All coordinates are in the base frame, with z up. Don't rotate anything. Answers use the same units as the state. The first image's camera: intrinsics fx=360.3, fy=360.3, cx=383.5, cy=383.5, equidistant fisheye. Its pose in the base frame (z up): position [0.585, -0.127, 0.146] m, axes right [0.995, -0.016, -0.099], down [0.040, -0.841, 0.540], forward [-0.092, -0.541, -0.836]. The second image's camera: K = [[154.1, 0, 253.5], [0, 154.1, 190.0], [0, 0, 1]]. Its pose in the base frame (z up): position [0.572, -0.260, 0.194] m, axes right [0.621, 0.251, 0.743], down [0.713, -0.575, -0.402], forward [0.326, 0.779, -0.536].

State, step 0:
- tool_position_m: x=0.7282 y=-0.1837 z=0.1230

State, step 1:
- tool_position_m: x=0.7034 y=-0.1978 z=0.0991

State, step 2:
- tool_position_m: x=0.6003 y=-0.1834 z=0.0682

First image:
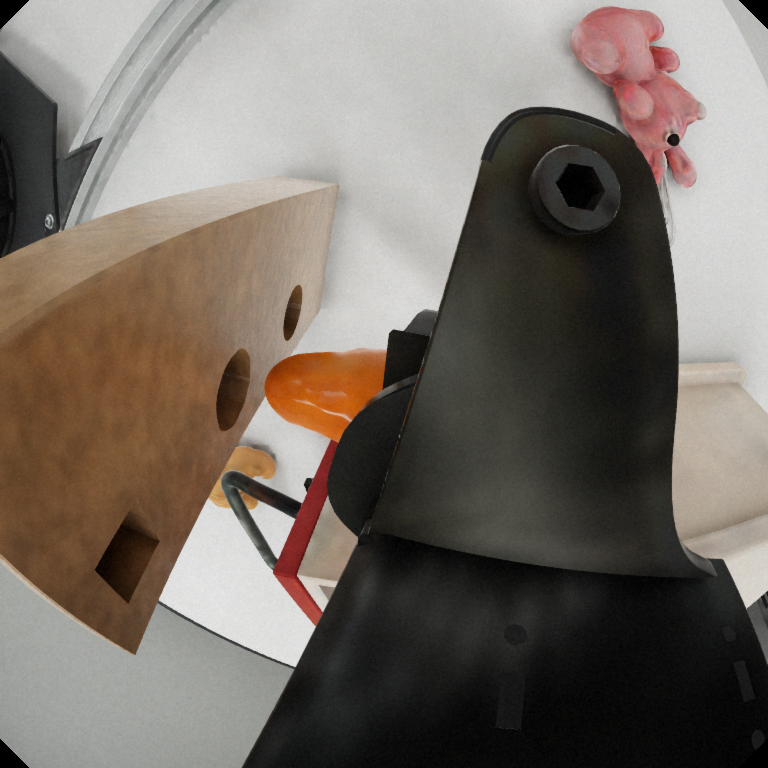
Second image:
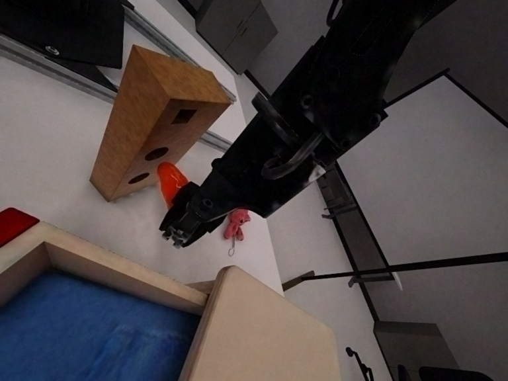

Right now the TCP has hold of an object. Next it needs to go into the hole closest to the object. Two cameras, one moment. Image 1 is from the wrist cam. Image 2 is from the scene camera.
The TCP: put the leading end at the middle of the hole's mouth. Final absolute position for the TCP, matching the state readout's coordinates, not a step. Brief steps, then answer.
Now at x=0.6003 y=-0.1834 z=0.0682
Move by x=-0.0066 y=-0.0002 z=0.0033
x: 0.6003 - 0.0066 = 0.5937
y: -0.1834 - 0.0002 = -0.1836
z: 0.0682 + 0.0033 = 0.0715
Answer: x=0.5937 y=-0.1836 z=0.0715
